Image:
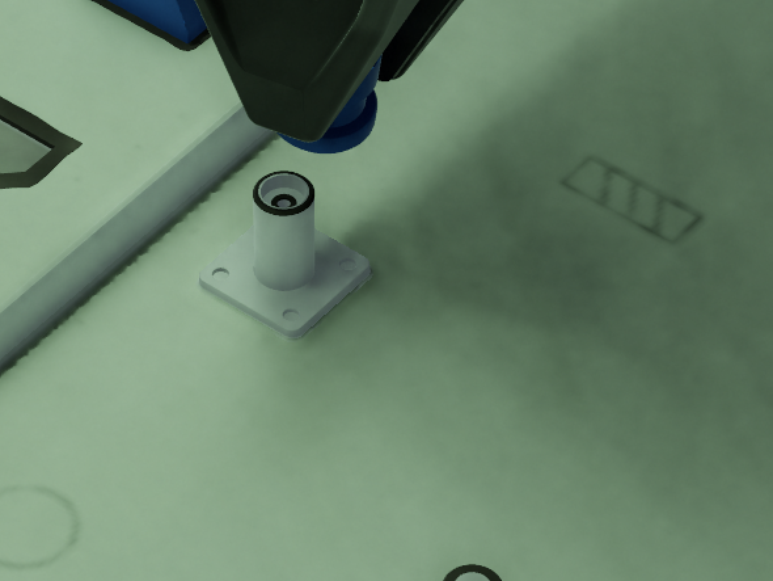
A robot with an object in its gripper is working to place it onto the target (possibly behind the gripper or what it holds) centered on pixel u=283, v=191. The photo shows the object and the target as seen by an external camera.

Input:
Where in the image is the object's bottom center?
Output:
[320, 114]
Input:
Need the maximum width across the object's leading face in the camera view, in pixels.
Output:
109
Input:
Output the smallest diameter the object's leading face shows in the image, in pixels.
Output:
83
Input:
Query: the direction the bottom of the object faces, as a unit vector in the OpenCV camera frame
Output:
[-0.08, 0.62, 0.78]
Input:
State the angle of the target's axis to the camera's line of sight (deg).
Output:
45
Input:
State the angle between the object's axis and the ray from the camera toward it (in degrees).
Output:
41
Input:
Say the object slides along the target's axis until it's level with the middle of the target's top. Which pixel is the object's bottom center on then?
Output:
[321, 160]
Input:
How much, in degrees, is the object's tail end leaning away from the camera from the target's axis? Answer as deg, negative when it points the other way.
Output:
-6
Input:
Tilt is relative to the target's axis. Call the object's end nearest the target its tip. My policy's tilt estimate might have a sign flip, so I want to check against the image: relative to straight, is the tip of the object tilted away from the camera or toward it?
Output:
The tip is tilted away from the camera.
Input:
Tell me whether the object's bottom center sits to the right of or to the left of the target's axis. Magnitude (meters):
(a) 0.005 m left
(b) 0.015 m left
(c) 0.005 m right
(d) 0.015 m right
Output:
c
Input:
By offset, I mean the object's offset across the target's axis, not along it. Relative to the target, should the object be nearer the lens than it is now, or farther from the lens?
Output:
Nearer
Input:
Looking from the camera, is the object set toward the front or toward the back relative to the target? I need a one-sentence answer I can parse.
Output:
It is set toward the back.
